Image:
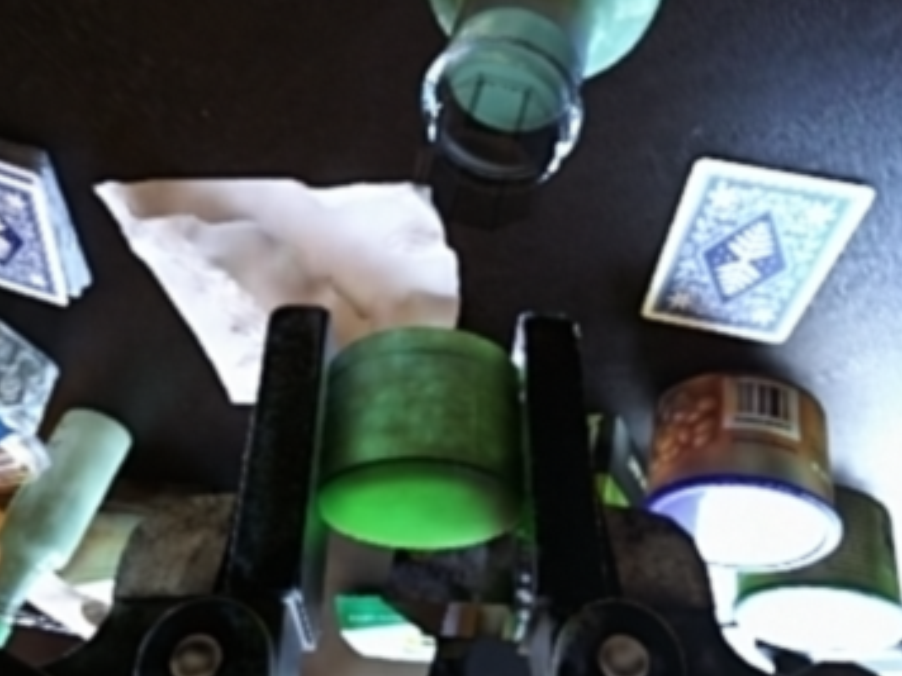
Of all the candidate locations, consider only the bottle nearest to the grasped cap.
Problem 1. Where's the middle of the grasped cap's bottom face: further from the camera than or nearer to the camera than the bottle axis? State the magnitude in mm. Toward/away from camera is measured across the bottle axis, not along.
Further, 7.1 mm
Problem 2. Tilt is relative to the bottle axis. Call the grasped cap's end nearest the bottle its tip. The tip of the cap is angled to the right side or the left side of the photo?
It is angled to the left side.
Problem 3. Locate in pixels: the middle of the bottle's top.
[478, 187]
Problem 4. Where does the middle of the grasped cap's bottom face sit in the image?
[424, 384]
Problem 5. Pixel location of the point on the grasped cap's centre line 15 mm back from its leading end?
[421, 488]
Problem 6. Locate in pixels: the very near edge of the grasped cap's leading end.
[442, 325]
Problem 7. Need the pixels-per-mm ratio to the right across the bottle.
6.8
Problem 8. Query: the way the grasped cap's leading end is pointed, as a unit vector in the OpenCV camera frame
[0.01, -0.83, 0.56]
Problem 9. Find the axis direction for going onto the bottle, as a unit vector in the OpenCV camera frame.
[0.21, -0.78, 0.59]
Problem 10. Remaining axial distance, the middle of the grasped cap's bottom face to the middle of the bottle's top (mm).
31.2 mm
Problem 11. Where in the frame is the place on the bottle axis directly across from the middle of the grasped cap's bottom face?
[429, 352]
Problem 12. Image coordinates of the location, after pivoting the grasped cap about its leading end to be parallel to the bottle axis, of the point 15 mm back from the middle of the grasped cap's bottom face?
[396, 484]
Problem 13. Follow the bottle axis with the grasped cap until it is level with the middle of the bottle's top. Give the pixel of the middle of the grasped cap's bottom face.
[471, 222]
